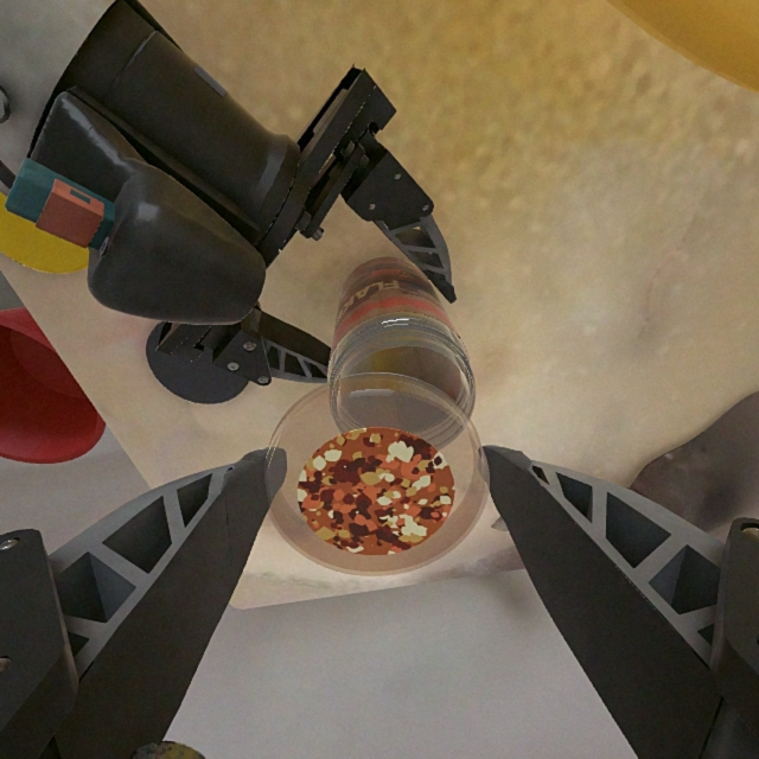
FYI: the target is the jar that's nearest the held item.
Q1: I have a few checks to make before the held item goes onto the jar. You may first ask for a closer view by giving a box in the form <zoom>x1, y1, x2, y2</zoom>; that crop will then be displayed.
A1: <zoom>140, 250, 490, 600</zoom>
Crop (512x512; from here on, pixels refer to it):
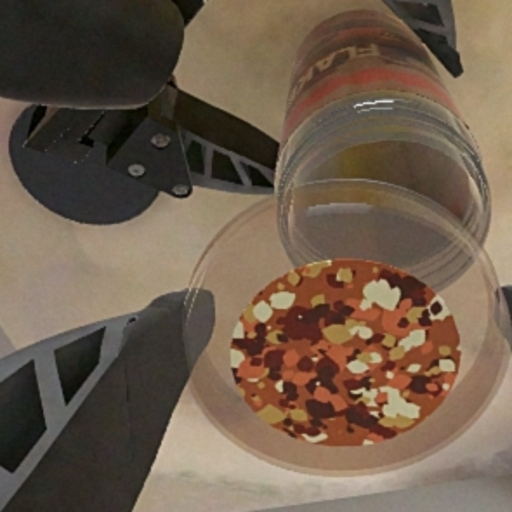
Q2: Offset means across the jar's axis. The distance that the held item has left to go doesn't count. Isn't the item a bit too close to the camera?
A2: Yes
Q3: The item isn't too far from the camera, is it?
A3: No, it isn't.
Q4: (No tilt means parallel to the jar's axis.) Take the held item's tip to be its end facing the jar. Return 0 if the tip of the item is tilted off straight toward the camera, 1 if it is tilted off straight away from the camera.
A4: 1
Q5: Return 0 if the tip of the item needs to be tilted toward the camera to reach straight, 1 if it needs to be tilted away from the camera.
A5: 0
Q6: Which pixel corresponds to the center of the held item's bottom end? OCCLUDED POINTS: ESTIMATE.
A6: x=344, y=321
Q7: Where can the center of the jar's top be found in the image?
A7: x=386, y=229
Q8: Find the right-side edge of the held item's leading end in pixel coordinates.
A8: x=500, y=305
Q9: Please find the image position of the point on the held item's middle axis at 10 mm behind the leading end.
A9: x=346, y=352
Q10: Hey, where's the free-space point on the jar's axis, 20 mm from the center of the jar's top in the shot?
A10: x=393, y=276
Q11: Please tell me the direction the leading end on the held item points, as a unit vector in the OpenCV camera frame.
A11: [-0.03, -0.38, 0.92]
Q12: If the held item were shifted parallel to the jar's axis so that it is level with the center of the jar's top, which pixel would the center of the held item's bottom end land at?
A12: x=340, y=221
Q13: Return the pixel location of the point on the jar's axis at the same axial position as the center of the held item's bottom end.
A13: x=402, y=330
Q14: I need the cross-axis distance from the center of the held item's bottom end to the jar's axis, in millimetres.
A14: 12.8
